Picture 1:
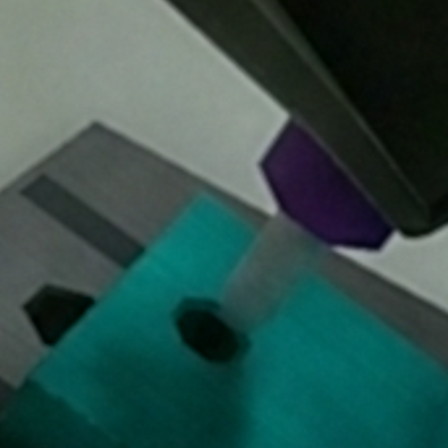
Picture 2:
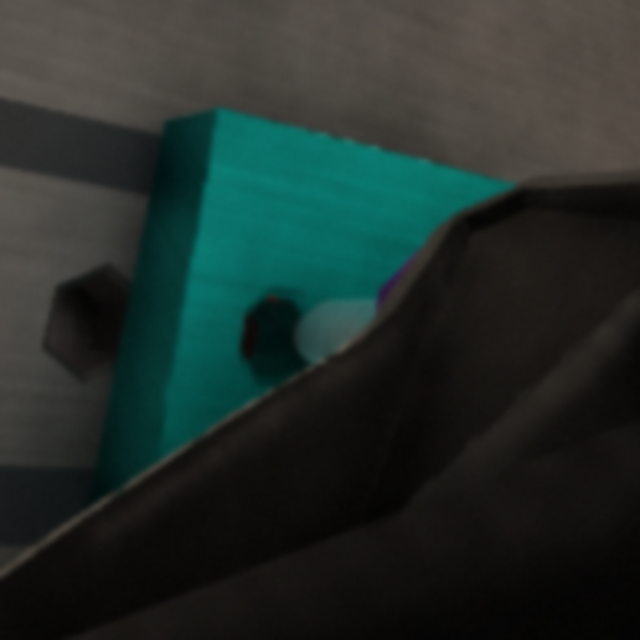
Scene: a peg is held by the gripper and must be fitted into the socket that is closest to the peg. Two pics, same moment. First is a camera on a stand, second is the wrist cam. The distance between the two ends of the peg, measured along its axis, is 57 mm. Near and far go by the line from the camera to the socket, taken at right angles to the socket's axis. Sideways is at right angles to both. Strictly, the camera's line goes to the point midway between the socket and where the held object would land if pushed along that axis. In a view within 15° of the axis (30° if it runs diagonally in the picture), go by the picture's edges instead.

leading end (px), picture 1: (236, 318)
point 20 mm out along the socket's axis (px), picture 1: (284, 231)
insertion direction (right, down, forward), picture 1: [-0.52, 0.65, 0.55]
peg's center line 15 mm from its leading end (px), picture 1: (291, 244)
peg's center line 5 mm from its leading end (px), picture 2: (335, 335)
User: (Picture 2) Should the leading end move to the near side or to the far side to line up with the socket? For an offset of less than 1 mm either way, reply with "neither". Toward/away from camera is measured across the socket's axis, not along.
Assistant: near side
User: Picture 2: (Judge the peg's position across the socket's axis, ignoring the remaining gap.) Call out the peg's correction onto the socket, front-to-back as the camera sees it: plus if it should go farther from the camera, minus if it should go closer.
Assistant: -2 mm
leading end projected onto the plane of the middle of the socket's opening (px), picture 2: (292, 335)
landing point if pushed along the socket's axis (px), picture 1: (223, 336)
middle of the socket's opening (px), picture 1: (212, 329)
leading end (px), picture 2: (310, 335)
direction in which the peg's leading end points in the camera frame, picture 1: [-0.51, 0.66, 0.56]
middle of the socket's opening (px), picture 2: (280, 336)
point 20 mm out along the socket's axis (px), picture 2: (381, 336)
